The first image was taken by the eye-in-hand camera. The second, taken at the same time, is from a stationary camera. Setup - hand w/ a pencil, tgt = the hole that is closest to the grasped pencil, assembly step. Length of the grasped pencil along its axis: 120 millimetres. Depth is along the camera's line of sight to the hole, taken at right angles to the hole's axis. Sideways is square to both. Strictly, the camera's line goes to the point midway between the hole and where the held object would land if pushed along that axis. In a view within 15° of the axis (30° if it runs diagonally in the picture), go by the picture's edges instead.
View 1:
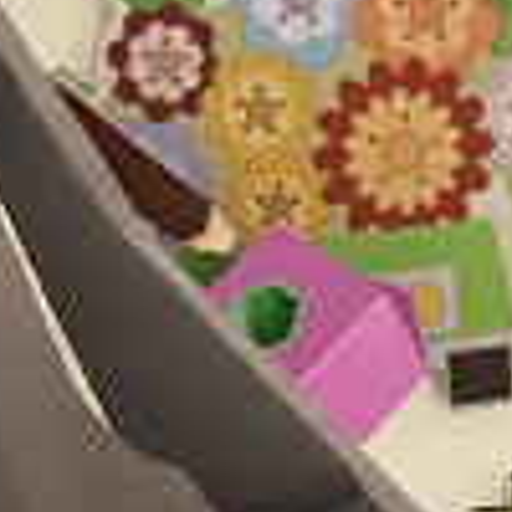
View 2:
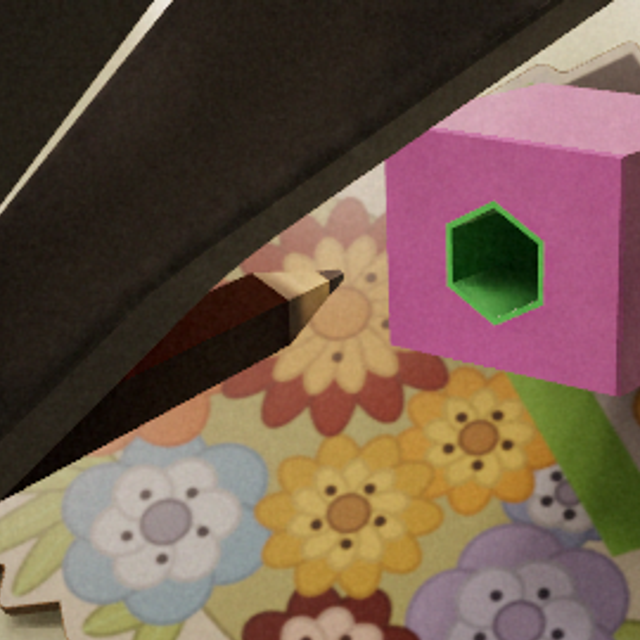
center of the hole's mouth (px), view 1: (263, 318)
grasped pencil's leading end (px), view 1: (240, 254)
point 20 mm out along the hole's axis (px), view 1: (215, 255)
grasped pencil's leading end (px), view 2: (342, 274)
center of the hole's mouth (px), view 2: (494, 264)
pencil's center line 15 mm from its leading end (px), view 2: (250, 319)
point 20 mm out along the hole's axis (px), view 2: (367, 313)
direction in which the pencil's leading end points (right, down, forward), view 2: [0.34, -0.33, 0.88]
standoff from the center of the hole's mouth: 20.8 mm
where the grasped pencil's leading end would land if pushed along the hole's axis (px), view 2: (476, 227)
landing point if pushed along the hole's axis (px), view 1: (288, 320)
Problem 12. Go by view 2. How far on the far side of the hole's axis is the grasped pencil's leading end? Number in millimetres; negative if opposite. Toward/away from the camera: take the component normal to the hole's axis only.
+0.5
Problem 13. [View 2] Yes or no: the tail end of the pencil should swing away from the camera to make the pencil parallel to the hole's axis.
yes
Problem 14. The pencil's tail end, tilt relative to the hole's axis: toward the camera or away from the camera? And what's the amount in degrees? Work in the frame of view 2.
10° toward
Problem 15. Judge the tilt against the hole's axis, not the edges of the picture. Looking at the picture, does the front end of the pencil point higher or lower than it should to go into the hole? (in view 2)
higher
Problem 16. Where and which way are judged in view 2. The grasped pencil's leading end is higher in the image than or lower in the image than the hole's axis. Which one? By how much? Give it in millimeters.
4.0 mm higher
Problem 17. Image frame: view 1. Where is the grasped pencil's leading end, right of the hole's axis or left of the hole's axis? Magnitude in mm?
2.8 mm right
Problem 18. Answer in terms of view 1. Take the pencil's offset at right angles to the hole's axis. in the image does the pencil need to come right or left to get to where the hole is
left
